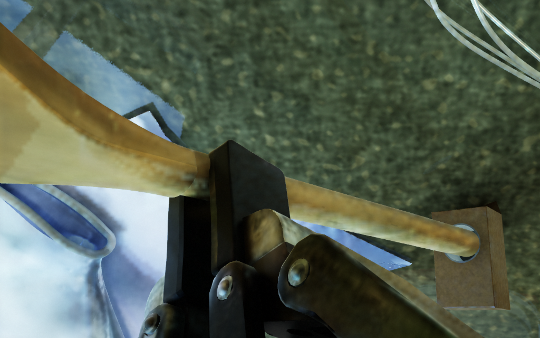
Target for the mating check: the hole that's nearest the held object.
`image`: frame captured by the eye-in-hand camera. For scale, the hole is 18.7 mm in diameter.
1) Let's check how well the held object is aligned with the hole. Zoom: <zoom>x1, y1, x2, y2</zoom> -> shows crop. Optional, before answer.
<zoom>400, 170, 530, 300</zoom>
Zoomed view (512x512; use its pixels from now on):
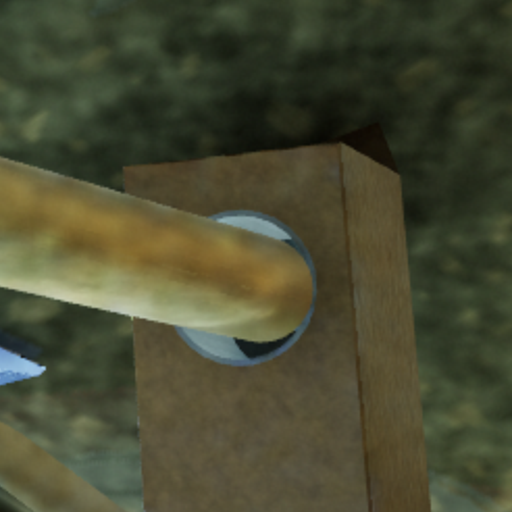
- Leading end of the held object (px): [265, 290]
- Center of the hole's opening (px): [238, 287]
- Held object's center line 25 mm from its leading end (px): [181, 266]
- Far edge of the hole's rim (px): [173, 262]
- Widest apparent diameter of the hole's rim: 144 px
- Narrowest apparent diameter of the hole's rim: 140 px
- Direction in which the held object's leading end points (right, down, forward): [0.64, 0.21, 0.74]
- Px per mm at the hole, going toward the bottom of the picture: 7.7
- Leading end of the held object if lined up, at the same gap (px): [206, 275]
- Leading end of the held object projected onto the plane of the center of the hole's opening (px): [296, 302]
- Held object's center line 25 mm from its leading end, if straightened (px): [188, 261]

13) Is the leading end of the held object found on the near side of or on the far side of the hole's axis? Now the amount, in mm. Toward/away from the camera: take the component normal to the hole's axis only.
7.6 mm to the near side

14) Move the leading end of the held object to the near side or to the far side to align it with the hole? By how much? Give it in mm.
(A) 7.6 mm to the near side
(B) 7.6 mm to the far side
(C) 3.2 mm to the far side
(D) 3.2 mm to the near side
B

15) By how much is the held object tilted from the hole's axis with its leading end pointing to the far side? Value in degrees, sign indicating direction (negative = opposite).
-1

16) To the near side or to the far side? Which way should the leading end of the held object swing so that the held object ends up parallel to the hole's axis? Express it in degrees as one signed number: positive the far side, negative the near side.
1
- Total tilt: 2°
